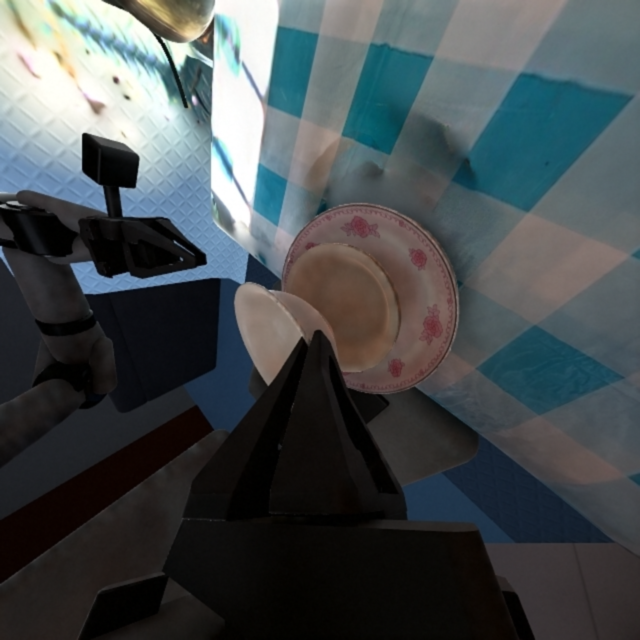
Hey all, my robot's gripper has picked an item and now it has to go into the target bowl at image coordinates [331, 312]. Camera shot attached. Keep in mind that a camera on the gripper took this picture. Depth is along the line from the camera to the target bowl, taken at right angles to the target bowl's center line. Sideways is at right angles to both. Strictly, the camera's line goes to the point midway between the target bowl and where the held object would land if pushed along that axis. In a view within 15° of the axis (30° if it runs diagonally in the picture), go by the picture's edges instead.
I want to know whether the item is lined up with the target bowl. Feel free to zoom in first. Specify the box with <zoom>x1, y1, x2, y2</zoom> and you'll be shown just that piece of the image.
<zoom>230, 200, 470, 440</zoom>
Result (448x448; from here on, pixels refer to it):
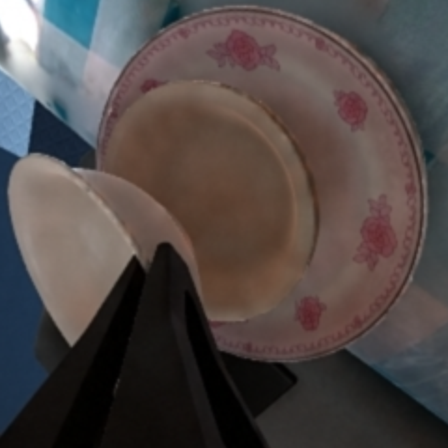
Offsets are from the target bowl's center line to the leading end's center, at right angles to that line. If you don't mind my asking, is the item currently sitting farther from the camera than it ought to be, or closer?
farther
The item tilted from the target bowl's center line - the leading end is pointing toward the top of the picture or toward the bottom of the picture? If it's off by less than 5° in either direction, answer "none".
none
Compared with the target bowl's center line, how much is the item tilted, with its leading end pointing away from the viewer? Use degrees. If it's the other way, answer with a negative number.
-11
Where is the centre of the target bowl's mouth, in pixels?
(189, 210)
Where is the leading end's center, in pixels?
(158, 247)
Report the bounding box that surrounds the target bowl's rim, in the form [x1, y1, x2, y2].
[109, 90, 304, 312]
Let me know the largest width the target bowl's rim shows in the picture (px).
231 px
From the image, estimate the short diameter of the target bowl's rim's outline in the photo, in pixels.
183 px
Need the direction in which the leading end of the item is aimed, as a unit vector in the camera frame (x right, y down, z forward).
[0.71, -0.40, 0.58]
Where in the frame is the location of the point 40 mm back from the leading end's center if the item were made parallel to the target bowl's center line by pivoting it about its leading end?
(94, 284)
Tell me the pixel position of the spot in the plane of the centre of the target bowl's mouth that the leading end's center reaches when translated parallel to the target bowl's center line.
(176, 236)
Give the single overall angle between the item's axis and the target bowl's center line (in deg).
11°
